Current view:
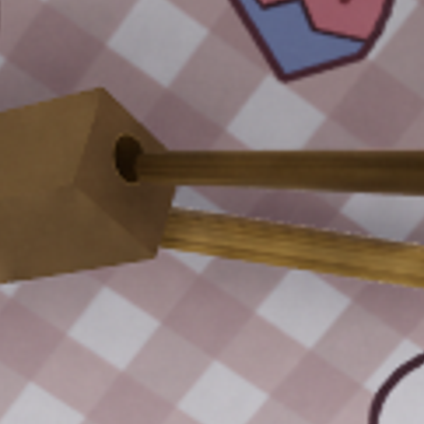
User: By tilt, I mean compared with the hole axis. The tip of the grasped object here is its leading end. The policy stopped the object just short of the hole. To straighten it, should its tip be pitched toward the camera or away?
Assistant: Its tip should be pitched toward the camera.

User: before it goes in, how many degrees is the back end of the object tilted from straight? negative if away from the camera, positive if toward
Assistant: +18°

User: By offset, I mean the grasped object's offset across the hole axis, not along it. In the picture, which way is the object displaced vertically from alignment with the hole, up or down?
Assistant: Down

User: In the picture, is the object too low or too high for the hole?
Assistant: It's too low in the picture.

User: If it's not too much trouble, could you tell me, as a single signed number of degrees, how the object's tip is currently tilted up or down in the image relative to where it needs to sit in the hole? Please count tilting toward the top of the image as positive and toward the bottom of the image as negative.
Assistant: +7°
